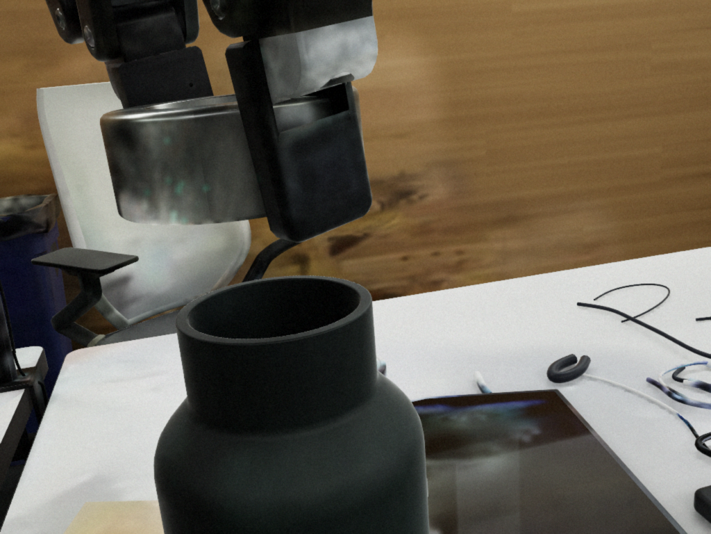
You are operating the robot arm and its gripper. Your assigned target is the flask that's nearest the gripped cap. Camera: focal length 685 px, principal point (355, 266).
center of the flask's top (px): (274, 304)
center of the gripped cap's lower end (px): (245, 195)
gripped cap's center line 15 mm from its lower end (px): (235, 129)
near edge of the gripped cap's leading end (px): (247, 221)
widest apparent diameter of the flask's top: 199 px
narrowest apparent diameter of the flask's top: 65 px
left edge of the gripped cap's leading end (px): (120, 211)
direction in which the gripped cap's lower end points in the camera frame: [0.10, 0.95, 0.29]
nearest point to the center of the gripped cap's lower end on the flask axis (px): (261, 190)
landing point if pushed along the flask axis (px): (260, 311)
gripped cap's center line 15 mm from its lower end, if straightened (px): (237, 129)
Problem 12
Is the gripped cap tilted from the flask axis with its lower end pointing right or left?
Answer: right
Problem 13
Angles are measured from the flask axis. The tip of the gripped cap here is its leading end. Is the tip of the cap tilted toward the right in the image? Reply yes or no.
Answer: yes
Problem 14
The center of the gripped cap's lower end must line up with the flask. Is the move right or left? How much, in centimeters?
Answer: right, 0.4 cm
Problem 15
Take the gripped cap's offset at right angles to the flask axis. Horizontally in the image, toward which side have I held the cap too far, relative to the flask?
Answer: The left.
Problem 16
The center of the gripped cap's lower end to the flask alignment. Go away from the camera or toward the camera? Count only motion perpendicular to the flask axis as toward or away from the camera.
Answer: away
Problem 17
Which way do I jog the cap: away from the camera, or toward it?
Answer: away
